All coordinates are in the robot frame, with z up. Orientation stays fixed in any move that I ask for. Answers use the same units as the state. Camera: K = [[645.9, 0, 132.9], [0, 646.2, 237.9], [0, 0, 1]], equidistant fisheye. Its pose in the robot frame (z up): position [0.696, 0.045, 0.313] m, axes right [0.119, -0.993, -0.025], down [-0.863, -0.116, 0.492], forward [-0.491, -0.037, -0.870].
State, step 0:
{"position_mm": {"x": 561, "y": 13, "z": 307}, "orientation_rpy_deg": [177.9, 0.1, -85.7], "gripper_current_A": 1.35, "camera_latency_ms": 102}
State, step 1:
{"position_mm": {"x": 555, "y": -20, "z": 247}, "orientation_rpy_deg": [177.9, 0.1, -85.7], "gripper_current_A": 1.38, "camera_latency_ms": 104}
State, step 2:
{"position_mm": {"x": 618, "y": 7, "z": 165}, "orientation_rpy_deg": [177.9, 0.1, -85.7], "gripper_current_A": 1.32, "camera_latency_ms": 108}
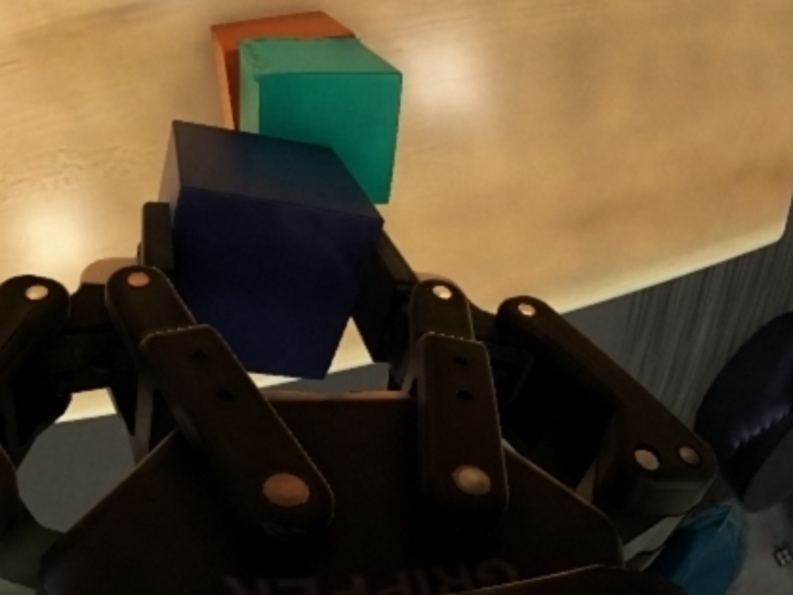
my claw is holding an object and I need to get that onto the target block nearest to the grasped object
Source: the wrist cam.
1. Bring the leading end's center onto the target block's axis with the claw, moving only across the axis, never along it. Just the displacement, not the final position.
{"x": 25, "y": -24, "z": 0}
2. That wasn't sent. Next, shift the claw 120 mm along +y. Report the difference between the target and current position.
{"x": 0, "y": 120, "z": 0}
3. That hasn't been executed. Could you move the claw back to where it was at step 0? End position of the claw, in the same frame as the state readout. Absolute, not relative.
{"x": 561, "y": 13, "z": 307}
